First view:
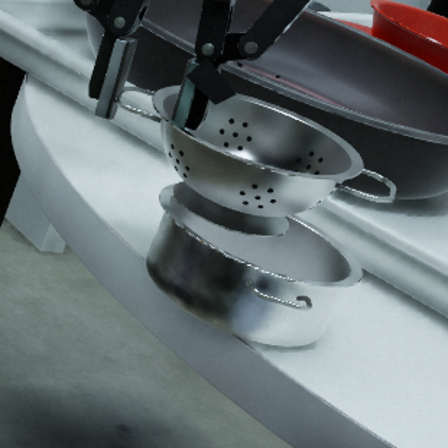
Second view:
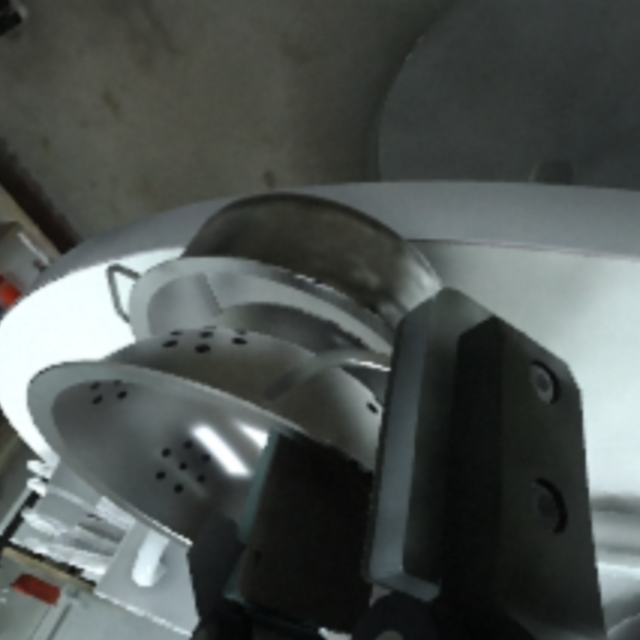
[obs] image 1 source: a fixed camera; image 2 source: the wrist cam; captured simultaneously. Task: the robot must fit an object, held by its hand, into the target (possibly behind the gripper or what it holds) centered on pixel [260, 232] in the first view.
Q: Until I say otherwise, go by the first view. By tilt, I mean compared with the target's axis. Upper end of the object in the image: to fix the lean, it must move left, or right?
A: right
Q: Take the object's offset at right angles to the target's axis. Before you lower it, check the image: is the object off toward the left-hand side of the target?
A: Yes
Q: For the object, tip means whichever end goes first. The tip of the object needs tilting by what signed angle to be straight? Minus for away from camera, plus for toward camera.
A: +2°
